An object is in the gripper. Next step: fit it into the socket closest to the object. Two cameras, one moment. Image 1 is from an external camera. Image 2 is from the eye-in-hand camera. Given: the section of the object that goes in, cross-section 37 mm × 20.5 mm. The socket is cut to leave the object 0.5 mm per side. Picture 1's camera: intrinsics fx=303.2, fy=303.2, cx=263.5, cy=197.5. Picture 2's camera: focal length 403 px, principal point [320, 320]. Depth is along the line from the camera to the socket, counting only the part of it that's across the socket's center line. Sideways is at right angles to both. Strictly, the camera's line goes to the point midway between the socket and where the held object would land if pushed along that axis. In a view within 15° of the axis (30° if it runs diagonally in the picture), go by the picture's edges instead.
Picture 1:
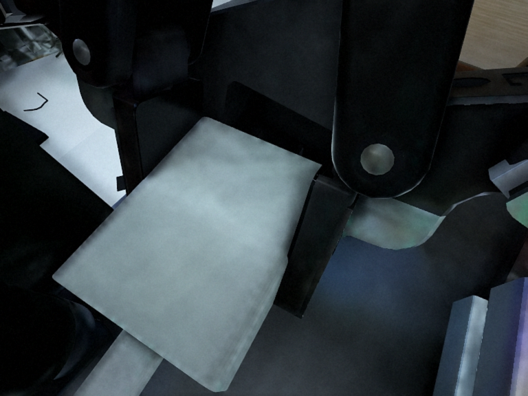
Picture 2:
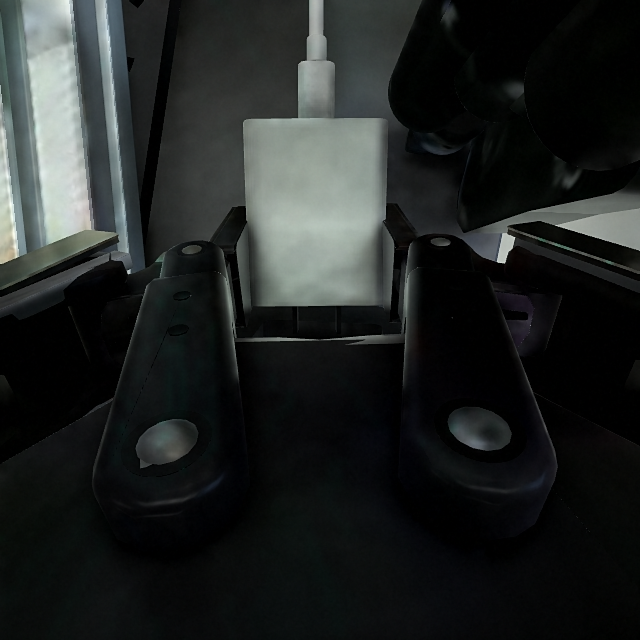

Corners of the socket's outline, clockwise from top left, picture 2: [265, 319], [382, 324], [383, 354], [244, 347]
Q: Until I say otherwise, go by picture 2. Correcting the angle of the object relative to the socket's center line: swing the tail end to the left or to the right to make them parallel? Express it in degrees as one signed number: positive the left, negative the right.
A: 0
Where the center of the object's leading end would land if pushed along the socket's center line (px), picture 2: [317, 335]
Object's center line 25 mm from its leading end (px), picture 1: [230, 212]
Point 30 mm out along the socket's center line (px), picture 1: [218, 211]
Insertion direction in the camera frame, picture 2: [0.01, 0.93, 0.36]
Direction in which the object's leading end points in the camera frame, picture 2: [0.01, 0.99, 0.16]
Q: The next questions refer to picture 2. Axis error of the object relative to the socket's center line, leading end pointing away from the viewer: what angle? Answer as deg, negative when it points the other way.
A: -12
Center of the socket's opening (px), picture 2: [318, 334]
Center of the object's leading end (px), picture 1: [279, 143]
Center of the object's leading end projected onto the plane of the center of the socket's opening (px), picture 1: [281, 141]
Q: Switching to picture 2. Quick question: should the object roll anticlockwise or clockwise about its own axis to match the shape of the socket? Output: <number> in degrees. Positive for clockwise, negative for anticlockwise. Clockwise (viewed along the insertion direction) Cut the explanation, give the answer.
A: 8
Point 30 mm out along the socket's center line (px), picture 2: [317, 232]
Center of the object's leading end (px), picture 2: [317, 332]
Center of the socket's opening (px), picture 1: [280, 141]
